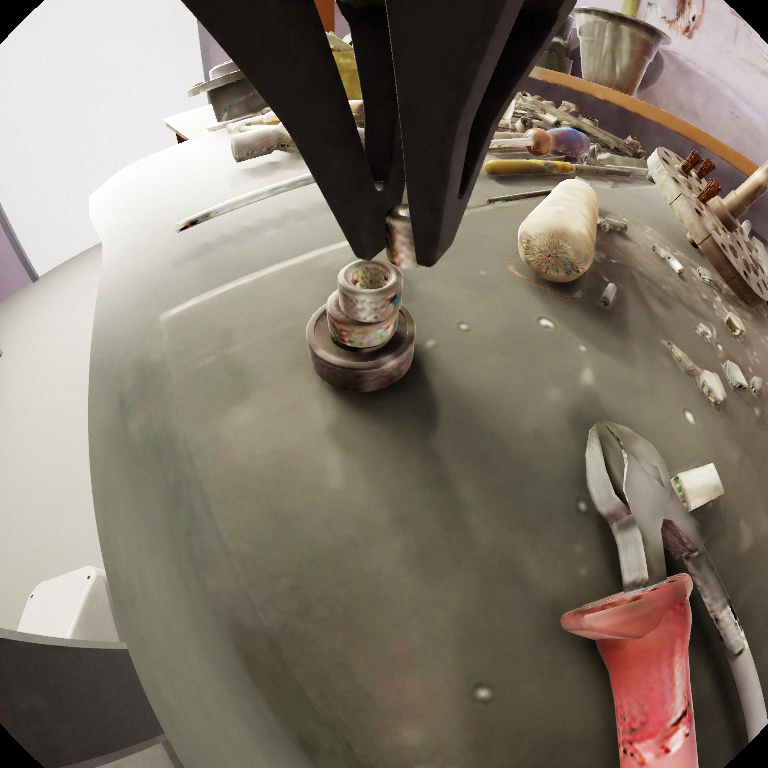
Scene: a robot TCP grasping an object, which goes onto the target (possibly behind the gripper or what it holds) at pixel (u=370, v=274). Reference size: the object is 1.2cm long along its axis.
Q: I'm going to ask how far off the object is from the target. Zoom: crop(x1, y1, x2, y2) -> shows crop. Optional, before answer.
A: crop(310, 140, 510, 340)
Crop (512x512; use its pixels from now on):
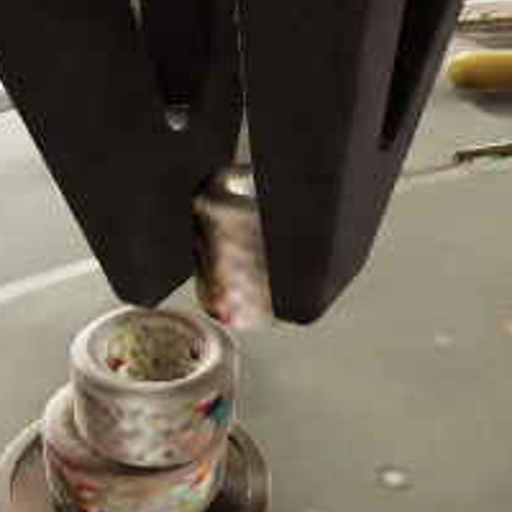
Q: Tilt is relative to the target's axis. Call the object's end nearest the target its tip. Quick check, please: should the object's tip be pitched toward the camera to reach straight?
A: No
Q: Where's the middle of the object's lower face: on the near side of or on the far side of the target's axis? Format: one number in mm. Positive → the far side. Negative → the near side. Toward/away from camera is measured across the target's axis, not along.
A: 2.5
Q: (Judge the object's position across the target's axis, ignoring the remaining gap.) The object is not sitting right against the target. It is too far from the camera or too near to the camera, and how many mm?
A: Too far from the camera, by 2.5 mm.
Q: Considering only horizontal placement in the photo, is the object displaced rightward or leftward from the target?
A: It's displaced rightward.
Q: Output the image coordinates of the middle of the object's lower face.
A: (254, 301)
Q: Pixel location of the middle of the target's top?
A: (153, 345)
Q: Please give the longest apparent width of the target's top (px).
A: 169 px
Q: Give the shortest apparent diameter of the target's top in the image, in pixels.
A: 99 px
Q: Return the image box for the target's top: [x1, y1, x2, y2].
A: [69, 299, 239, 398]
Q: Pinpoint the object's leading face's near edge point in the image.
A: (256, 334)
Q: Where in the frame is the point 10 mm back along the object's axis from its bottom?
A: (255, 205)
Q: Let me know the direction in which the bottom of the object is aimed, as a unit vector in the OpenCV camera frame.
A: [0.04, 0.63, 0.78]
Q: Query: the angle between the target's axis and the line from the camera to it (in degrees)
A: 54°
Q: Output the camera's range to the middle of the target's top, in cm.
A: 8.6 cm
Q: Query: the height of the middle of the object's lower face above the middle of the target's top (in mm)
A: 3.7 mm
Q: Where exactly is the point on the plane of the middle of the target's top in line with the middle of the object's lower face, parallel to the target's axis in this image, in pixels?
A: (252, 333)
